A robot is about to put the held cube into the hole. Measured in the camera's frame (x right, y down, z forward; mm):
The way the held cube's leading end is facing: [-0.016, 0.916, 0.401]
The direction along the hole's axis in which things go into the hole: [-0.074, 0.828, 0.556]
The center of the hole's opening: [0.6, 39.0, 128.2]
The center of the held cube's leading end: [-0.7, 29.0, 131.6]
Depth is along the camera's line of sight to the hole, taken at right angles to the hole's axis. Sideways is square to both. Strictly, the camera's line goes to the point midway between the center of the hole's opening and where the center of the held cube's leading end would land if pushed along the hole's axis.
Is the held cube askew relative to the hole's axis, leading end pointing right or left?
right
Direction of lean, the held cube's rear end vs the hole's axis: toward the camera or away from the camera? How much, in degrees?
away, 10°
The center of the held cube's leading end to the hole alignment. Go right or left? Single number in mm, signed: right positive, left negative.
2.5
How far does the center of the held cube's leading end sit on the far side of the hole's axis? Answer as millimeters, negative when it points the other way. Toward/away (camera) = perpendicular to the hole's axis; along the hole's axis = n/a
8.3
